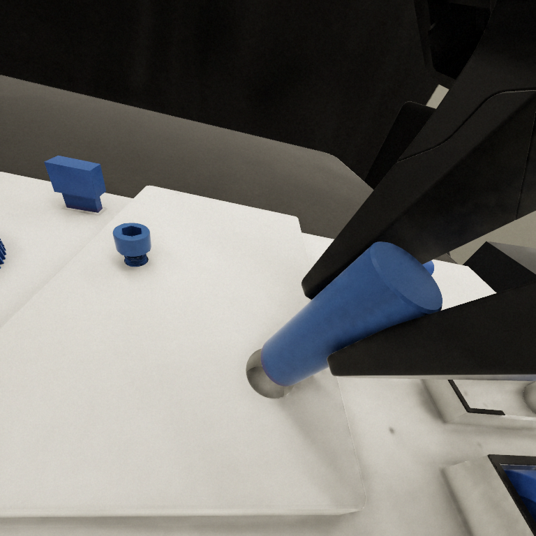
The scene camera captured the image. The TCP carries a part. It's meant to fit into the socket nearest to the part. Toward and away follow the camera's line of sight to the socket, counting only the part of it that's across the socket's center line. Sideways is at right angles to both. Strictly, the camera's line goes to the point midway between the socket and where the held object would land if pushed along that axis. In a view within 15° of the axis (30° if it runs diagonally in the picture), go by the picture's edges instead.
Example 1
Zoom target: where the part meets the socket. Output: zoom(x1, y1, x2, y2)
zoom(190, 220, 460, 490)
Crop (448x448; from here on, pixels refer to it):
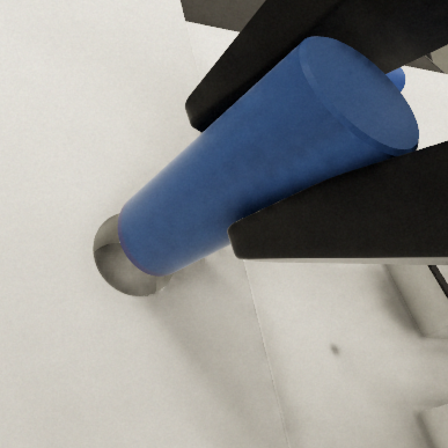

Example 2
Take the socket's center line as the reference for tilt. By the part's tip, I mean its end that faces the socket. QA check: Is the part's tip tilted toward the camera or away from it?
The tip is tilted 3° away from the camera.

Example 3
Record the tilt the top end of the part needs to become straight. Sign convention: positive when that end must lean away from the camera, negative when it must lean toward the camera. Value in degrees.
3°

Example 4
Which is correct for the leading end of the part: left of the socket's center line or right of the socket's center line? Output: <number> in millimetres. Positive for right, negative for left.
1.6

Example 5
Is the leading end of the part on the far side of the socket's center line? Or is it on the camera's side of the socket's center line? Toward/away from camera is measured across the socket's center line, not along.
Far side

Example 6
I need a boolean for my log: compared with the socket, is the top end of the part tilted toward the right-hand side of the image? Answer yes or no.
yes

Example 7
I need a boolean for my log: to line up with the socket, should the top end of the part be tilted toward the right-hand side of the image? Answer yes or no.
no
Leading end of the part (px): (153, 232)
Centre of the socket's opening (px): (135, 250)
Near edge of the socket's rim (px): (114, 288)
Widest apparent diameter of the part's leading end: 86 px
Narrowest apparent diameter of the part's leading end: 68 px
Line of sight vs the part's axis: 33 deg
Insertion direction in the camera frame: [-0.23, 0.75, 0.62]
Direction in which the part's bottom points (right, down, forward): [-0.41, 0.59, 0.69]
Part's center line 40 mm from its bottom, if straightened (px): (234, 83)
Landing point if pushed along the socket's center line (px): (148, 242)
